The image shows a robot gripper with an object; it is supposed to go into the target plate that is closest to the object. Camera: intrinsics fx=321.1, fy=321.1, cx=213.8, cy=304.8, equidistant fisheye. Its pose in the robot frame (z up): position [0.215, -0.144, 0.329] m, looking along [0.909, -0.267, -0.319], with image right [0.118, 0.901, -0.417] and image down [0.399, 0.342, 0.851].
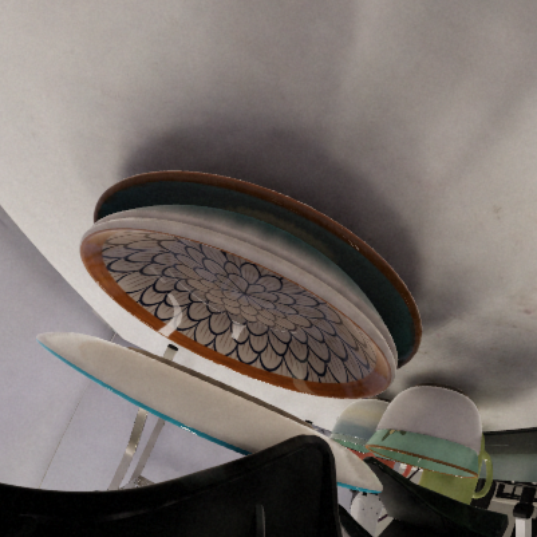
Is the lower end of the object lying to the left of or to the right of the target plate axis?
right

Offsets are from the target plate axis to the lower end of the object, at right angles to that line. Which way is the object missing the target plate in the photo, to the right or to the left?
It's missing it to the right.

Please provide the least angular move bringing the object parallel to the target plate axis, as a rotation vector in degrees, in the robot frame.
[0, 0, 0]

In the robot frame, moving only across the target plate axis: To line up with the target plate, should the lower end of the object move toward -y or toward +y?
-y

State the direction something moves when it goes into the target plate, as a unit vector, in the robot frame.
[0.00, 0.00, -1.00]

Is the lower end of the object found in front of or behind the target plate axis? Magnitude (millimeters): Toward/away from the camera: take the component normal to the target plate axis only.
Hard to tell from this view: probably between 13 mm in front and 1 mm behind. A closer look or another angle would help.

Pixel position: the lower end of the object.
(218, 393)

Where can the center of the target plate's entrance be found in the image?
(226, 335)

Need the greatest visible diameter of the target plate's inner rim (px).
329

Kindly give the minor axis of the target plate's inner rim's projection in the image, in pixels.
102

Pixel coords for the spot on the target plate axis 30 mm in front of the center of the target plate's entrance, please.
(205, 379)

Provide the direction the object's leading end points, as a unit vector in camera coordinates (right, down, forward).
[0.41, -0.86, 0.32]

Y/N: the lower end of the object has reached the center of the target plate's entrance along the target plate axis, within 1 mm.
no

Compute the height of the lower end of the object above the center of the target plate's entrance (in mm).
34

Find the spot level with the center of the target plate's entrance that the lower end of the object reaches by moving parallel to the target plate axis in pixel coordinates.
(241, 342)

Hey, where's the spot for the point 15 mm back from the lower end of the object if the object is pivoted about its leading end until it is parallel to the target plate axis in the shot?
(207, 416)

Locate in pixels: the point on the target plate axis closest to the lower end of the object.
(202, 386)

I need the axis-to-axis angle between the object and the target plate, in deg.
1
